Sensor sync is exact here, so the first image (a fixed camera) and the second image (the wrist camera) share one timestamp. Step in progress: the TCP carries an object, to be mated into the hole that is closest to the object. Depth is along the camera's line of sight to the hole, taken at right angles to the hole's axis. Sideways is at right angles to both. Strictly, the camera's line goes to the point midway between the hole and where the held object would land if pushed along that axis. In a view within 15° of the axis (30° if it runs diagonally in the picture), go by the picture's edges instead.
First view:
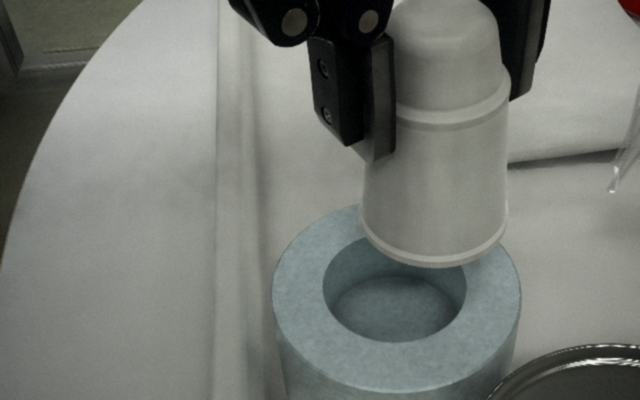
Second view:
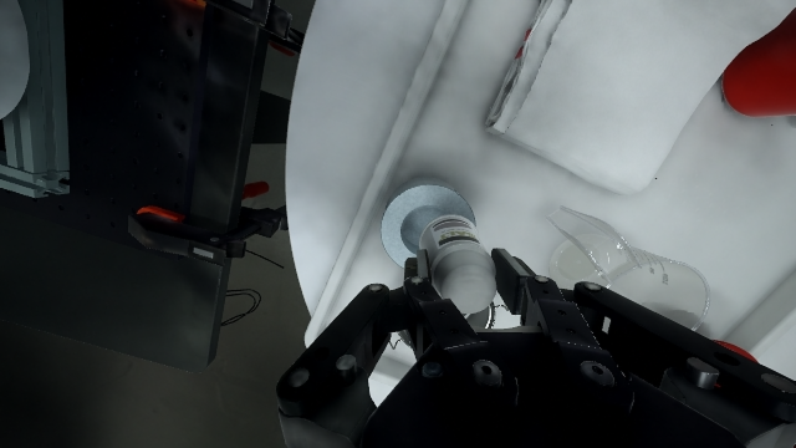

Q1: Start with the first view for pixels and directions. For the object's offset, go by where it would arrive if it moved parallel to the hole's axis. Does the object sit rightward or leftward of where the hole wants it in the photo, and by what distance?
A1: Rightward, 12 mm

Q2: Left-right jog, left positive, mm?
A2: 12 mm

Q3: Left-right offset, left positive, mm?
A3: -12 mm

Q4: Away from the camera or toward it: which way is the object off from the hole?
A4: away

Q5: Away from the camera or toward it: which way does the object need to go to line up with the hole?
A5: toward
